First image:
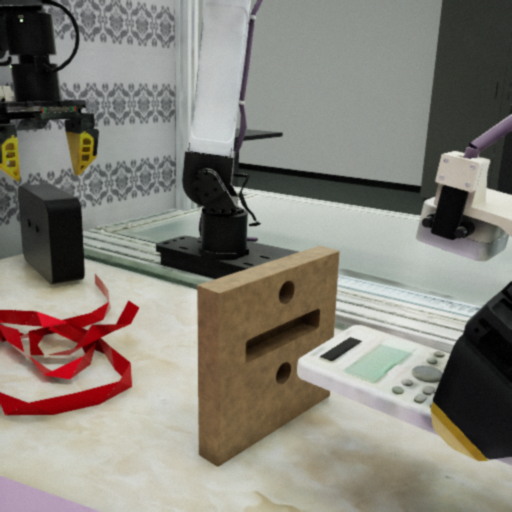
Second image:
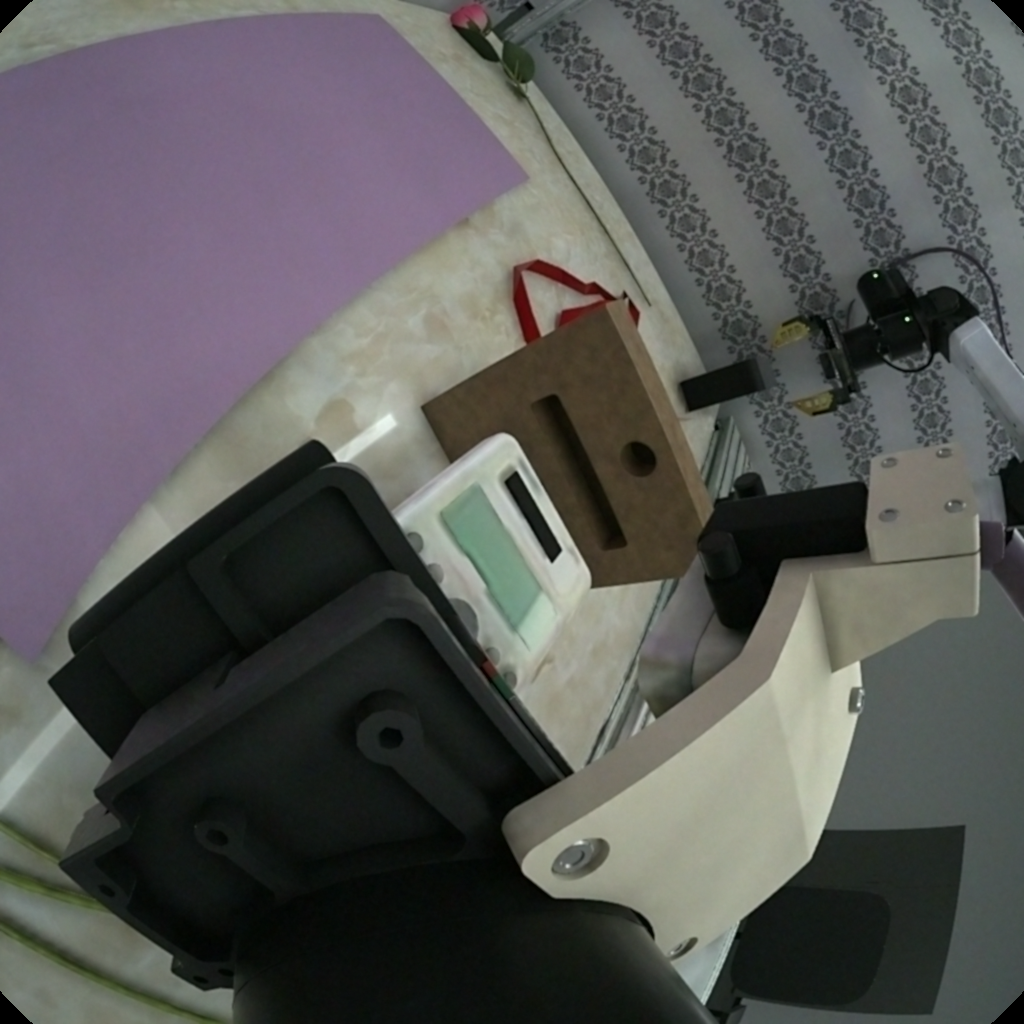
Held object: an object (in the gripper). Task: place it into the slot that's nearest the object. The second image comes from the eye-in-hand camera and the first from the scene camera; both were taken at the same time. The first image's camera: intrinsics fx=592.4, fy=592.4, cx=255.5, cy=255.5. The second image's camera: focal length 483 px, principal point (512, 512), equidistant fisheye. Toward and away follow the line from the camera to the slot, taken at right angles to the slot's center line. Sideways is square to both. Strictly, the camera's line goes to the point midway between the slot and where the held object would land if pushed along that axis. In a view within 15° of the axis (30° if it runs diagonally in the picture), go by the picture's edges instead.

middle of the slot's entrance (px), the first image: (285, 333)
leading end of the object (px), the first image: (326, 347)
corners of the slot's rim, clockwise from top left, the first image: (245, 340), (320, 307), (319, 328), (245, 364)
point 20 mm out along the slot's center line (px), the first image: (306, 342)
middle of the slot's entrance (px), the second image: (580, 476)
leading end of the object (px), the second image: (546, 510)
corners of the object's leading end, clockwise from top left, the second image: (494, 441), (514, 432), (594, 575), (573, 578)
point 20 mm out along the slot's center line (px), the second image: (561, 494)
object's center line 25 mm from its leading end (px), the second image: (516, 544)
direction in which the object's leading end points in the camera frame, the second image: [0.52, -0.52, 0.68]
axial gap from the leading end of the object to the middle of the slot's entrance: 37.2 mm
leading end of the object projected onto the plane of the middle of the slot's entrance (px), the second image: (583, 474)
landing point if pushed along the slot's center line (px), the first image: (284, 331)
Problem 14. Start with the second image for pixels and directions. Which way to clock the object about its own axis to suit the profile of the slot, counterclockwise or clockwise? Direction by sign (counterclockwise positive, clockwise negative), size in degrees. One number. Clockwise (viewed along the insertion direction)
0
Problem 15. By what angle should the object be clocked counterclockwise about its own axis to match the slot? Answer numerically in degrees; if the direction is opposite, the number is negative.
0
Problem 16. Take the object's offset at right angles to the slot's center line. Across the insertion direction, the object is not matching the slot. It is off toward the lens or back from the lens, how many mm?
Toward the lens, 2.2 mm.
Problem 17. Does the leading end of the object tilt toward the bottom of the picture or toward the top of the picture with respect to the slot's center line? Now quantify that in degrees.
up, 3 degrees
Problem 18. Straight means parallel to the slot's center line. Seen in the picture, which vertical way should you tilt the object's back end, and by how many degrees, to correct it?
Up, 3°
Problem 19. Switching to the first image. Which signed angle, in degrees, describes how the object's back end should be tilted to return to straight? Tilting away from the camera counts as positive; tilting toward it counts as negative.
-3°
